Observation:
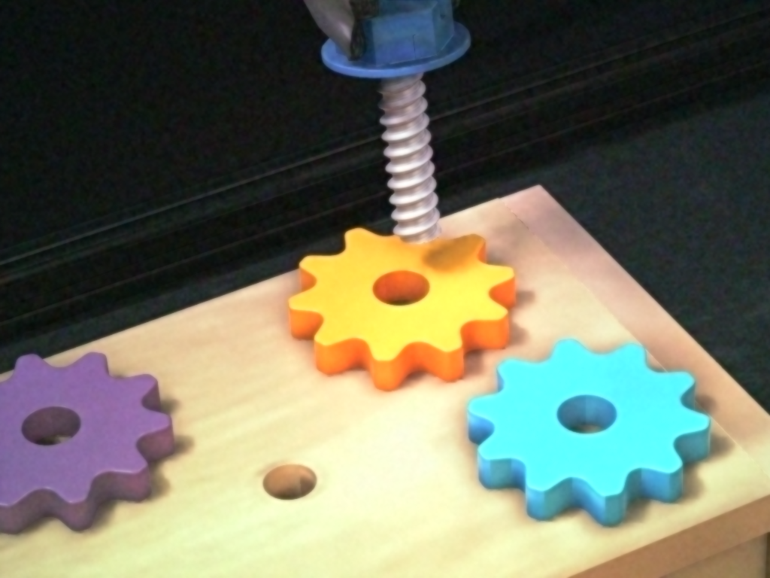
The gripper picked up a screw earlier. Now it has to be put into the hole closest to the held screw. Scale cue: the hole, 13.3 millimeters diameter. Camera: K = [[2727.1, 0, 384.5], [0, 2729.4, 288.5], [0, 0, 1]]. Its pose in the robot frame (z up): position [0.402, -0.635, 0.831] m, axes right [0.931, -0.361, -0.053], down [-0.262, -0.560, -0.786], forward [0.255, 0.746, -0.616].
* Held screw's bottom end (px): (419, 234)
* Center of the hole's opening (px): (401, 287)
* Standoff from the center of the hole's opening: 10 mm
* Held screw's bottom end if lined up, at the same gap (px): (399, 255)
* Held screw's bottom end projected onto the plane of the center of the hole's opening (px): (421, 266)
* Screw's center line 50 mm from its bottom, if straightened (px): (409, 55)
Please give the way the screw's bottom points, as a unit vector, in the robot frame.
[-0.02, -0.22, -0.98]
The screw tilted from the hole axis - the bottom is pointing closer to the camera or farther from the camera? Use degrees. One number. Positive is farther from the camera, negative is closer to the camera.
-12
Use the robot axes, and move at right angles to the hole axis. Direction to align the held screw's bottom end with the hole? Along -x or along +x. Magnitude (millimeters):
-x, 7 mm
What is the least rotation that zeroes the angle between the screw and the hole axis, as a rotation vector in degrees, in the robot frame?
[13, -1, 0]
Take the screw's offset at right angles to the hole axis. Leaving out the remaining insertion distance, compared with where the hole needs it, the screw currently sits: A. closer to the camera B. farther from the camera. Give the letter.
B
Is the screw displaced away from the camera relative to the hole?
Yes
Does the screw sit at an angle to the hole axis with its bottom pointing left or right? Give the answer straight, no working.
Right
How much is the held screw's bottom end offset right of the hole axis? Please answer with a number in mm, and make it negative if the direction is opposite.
+5
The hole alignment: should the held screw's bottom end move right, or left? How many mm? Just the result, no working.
Left, 5 mm
